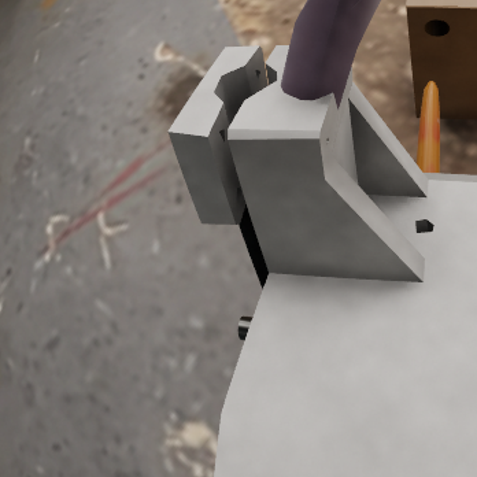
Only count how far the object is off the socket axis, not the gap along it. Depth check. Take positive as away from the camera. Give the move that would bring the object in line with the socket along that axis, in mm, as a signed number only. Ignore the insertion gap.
-2

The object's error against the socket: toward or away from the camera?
Away

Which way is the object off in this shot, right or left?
It's off to the left.

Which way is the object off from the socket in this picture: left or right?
left

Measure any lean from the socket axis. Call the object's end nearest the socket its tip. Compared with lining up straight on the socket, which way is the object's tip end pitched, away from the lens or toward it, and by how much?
Toward the lens, 9.2°

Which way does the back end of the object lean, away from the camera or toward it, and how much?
Away from the camera, 9.2 degrees.
